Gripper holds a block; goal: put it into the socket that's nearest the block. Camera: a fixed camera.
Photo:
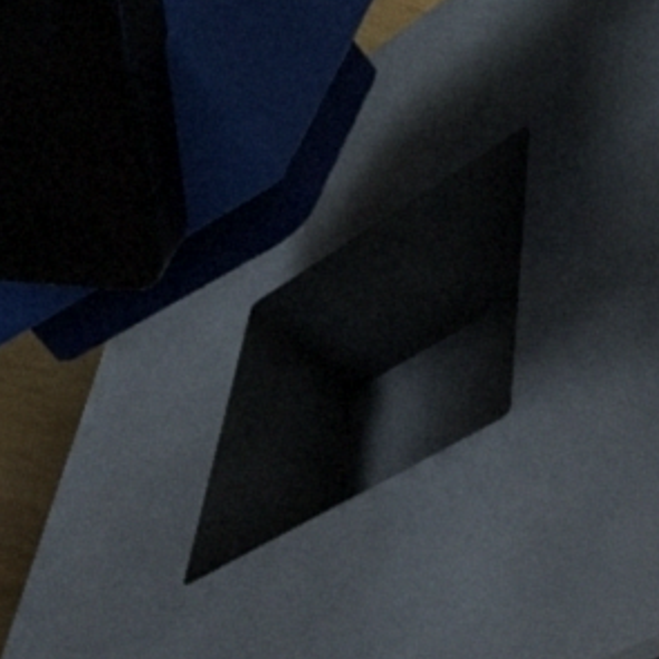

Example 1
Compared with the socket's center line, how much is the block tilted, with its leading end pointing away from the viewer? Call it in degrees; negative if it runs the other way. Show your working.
If it were straight, the block would be seen about 70° from end-on
It's seen about 75° from end-on
Its tail end leans 75 - 70 = 5° away from the viewer, so its leading end points toward the viewer
=> -5
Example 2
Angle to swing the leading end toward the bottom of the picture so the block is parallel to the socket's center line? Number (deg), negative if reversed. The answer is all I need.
-9
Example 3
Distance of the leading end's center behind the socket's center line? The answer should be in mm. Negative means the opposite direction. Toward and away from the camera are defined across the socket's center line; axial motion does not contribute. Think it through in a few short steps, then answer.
Leading end at (222, 214), socket at (360, 350)
Gap along the axis ≈ 14.6 mm
Pushed straight in, it lands at (348, 322)
Its miss has a component of 26.3 px away from the viewer
Scale that way ≈ 5.5 px/mm
Offset = 26.3 / 5.5 = 4.8 mm
=> 4.8
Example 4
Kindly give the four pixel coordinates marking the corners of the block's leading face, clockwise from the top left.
(156, 201), (387, 59), (307, 230), (47, 376)
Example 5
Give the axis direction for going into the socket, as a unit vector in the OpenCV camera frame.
[0.72, 0.62, 0.32]
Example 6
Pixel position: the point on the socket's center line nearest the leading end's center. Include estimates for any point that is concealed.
(229, 238)
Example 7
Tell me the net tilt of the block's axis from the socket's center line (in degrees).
10 degrees
